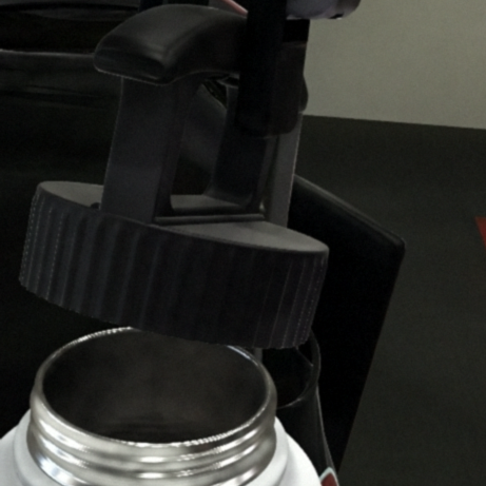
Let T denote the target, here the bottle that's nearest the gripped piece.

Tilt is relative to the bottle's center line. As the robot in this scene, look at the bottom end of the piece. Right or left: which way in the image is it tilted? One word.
left
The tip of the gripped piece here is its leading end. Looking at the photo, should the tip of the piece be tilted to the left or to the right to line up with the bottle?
To the right.
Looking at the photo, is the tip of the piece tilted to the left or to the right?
To the left.
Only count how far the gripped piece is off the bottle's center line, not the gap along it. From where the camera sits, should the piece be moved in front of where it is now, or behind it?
behind
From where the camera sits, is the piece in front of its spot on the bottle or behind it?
in front
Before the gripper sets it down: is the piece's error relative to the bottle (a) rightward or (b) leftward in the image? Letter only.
a
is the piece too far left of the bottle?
no
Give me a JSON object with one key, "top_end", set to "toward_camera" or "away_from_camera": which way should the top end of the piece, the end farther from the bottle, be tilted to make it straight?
{"top_end": "toward_camera"}
